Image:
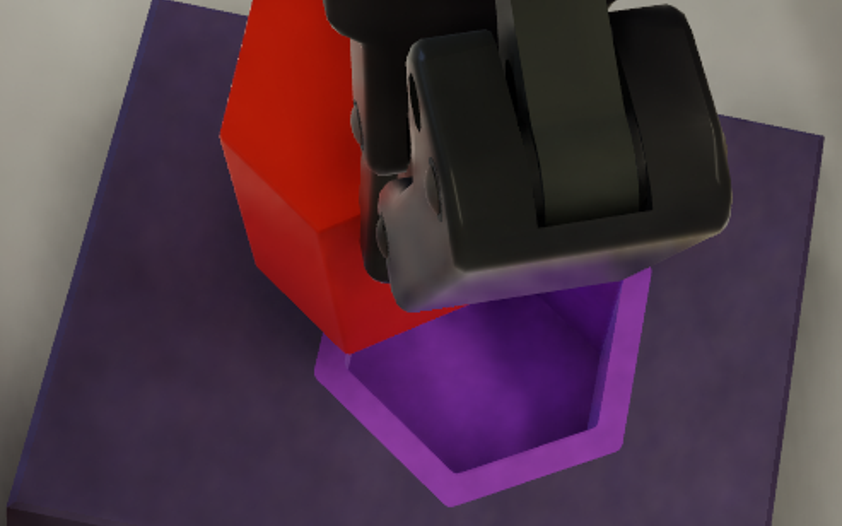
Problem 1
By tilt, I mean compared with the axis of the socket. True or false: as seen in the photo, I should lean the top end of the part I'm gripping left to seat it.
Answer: False

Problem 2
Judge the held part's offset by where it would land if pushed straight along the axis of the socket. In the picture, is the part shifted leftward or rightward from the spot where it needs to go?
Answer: It's shifted leftward.

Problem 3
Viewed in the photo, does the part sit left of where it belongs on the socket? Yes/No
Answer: Yes

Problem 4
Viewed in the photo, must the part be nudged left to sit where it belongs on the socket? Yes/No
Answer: No

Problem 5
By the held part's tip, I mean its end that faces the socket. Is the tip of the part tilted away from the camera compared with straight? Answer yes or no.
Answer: yes

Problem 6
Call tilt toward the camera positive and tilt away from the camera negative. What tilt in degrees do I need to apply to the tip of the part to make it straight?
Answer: +6°

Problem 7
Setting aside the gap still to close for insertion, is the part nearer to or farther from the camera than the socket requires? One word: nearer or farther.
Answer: farther

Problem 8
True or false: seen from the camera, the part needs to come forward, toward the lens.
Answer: True

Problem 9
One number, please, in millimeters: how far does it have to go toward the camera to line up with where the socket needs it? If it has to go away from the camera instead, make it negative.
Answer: +7.0 mm
